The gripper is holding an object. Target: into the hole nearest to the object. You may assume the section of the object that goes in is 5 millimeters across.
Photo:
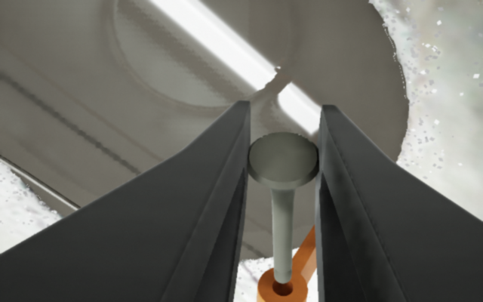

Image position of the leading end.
(282, 275)
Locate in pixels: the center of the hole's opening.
(282, 287)
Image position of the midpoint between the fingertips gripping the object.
(284, 126)
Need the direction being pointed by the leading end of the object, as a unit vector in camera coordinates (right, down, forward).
[0.06, 0.67, 0.74]
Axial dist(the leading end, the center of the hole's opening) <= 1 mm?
no
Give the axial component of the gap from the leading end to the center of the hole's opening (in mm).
6.0 mm
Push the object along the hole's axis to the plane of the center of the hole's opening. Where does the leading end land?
(281, 288)
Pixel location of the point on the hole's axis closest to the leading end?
(284, 274)
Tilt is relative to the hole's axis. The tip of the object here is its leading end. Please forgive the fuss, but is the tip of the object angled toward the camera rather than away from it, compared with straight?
No
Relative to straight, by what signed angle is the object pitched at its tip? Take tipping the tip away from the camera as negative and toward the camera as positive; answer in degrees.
-7°
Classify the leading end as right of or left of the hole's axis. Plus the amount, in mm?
left, 0.4 mm
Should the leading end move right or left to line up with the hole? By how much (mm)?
right, 0.4 mm
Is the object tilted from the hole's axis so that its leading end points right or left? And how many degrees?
right, 3°
